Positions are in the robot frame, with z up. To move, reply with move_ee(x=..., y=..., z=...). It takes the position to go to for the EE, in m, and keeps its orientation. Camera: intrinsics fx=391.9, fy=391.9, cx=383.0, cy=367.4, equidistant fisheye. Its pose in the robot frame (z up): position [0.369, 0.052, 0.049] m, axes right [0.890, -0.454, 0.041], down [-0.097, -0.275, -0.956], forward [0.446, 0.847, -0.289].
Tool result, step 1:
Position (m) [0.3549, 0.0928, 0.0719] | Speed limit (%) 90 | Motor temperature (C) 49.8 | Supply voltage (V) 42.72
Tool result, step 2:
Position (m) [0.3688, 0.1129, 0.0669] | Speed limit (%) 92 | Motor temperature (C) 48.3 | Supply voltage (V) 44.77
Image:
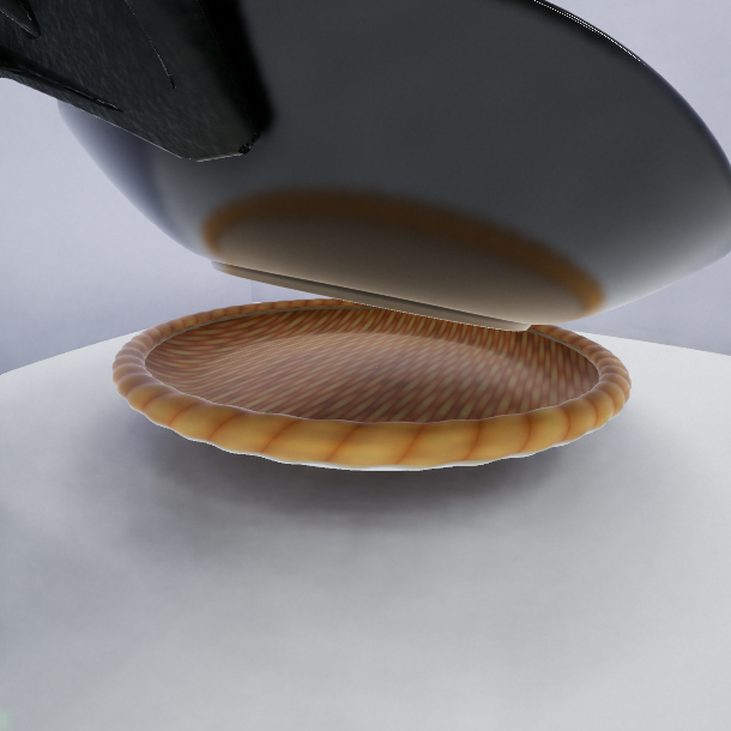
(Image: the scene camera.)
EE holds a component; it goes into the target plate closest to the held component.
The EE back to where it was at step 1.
move_ee(x=0.3549, y=0.0928, z=0.0719)
